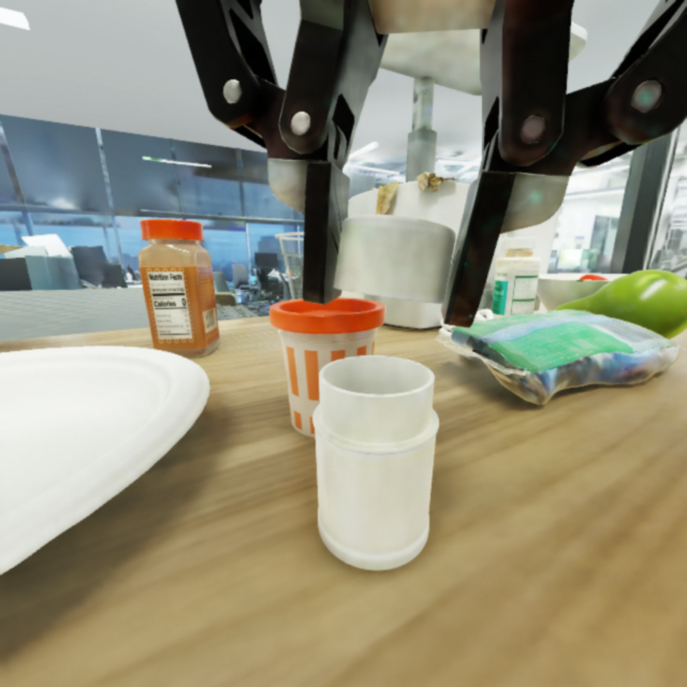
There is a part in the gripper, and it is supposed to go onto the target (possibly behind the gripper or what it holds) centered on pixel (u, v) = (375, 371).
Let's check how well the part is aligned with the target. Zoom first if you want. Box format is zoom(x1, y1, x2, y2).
zoom(250, 170, 510, 430)
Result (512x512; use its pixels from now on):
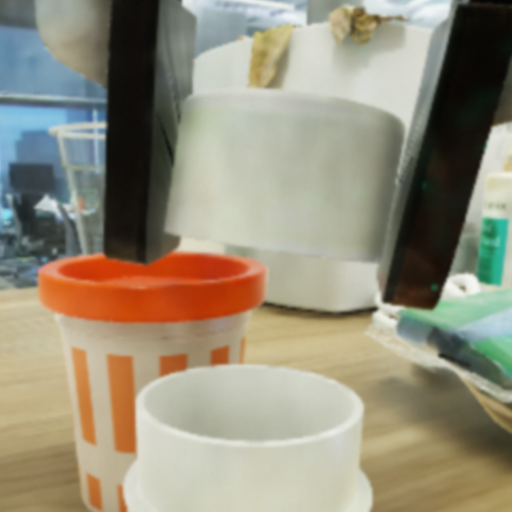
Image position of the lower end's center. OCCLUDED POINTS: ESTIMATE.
(270,247)
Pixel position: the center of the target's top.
(247,396)
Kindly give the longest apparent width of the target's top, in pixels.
228
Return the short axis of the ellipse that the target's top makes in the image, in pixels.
78
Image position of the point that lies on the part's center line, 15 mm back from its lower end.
(287,145)
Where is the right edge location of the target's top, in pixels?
(363,399)
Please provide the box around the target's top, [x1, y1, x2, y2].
[135, 363, 363, 442]
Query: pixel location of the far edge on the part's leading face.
(267,244)
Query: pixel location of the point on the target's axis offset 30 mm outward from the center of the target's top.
(249,161)
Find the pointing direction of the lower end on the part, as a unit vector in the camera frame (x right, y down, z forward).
[-0.14, 0.97, 0.20]
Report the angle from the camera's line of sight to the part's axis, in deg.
88
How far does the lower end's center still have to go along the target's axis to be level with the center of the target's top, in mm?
18 mm
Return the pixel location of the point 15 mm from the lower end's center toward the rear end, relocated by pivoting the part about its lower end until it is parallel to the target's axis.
(272,144)
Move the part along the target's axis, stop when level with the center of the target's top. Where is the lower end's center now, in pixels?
(267,359)
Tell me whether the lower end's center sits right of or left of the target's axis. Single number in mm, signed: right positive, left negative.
3
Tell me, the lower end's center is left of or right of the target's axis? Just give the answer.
Right
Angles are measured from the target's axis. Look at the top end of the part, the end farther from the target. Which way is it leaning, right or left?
Right
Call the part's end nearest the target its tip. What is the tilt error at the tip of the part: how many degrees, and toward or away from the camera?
4° toward the camera
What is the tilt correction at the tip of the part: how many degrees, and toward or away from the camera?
4° away from the camera
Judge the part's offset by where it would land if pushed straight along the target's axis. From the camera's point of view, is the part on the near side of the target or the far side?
The far side.
